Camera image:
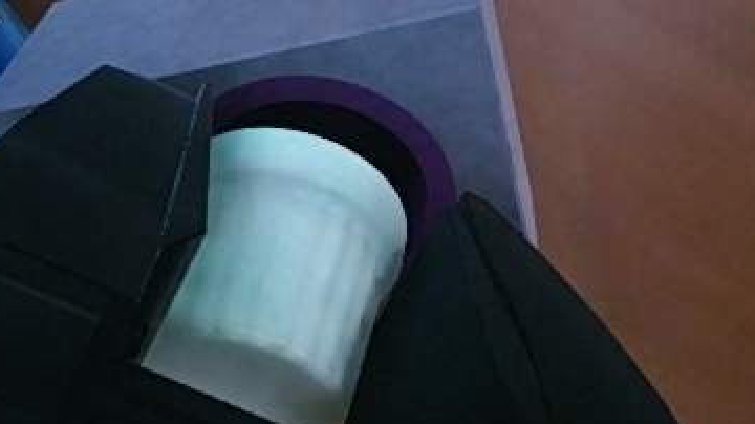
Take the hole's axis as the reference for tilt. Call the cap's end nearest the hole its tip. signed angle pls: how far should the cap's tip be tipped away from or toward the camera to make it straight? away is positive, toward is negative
+11.3°
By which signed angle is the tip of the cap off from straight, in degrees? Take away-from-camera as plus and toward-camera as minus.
-11.3°
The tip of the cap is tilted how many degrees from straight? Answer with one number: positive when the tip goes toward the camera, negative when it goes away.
+11.3°
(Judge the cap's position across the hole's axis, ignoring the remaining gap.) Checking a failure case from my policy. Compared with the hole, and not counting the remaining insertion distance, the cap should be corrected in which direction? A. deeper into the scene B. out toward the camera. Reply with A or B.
A
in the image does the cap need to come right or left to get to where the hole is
right
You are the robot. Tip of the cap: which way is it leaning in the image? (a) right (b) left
a
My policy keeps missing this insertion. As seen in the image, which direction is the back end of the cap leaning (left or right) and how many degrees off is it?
Left, 3.1 degrees
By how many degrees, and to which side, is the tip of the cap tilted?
3.1° to the right
